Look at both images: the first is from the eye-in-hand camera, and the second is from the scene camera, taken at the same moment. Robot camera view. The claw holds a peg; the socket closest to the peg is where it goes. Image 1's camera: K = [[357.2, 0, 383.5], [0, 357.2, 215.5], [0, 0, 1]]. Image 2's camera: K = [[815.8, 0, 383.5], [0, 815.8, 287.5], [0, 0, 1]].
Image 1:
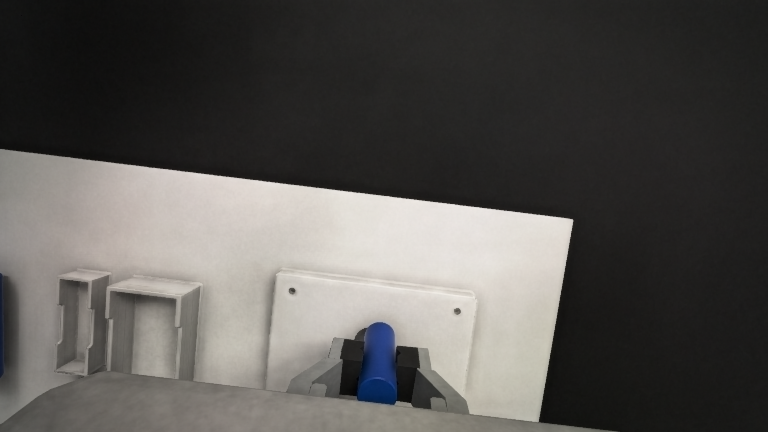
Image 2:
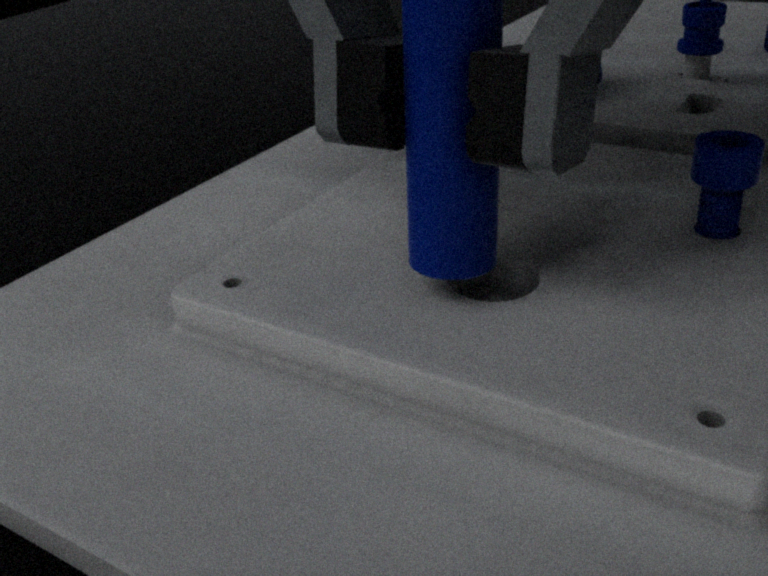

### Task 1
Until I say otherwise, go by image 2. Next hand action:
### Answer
Swing the peg's tail end 4 degrees towards the camera, pivoting on its leading end. Move the peg 8 mm right and 4 mm away from the camera. Then push it straight in.
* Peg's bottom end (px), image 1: [379, 335]
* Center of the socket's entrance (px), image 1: [369, 343]
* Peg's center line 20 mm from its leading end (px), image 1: [378, 356]
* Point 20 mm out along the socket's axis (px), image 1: [367, 361]
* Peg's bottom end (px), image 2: [452, 262]
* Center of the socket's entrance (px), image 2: [493, 277]
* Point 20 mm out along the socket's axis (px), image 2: [493, 179]
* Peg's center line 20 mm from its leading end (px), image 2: [452, 157]
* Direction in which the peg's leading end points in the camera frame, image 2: [0.04, 0.90, 0.44]
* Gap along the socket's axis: 6 mm
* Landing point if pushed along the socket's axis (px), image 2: [453, 289]
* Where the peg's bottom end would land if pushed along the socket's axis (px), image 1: [380, 331]
